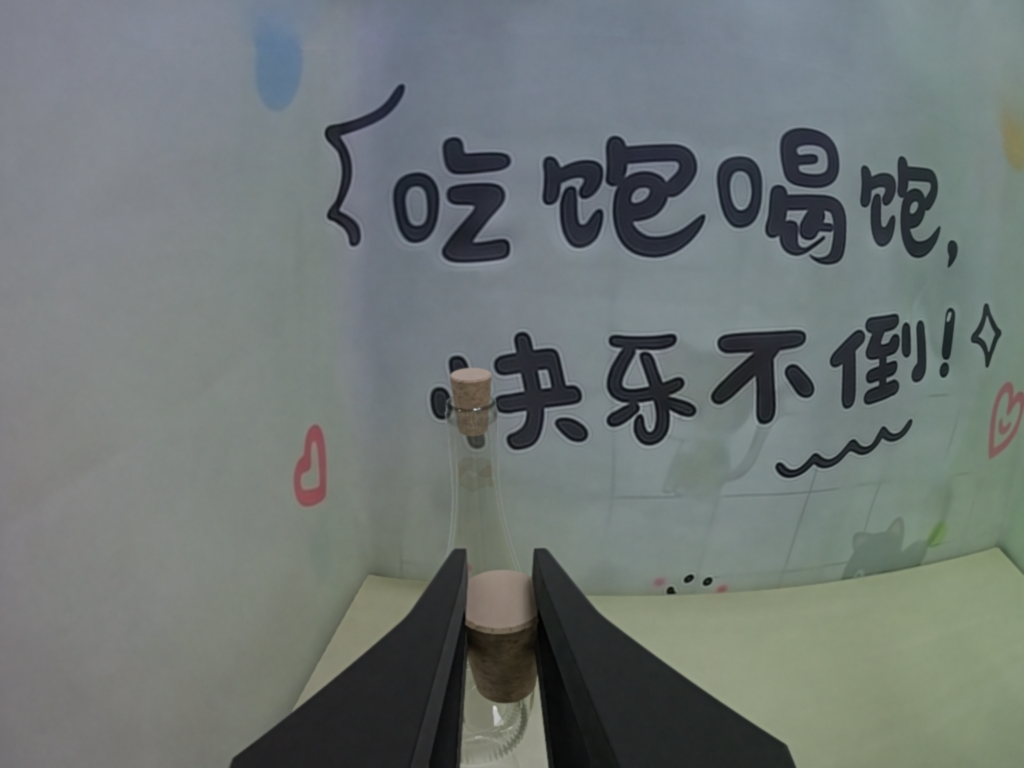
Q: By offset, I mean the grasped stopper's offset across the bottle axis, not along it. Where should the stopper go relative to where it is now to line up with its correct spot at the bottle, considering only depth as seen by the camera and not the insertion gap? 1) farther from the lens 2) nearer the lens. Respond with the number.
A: 2
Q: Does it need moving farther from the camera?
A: No.
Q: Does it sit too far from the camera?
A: Yes.
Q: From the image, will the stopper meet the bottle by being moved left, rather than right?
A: Yes
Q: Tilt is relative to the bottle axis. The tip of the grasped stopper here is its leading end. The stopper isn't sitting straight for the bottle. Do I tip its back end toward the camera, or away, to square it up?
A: Toward
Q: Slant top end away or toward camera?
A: toward
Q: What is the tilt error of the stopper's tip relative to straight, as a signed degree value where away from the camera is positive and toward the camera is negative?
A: -4.3°
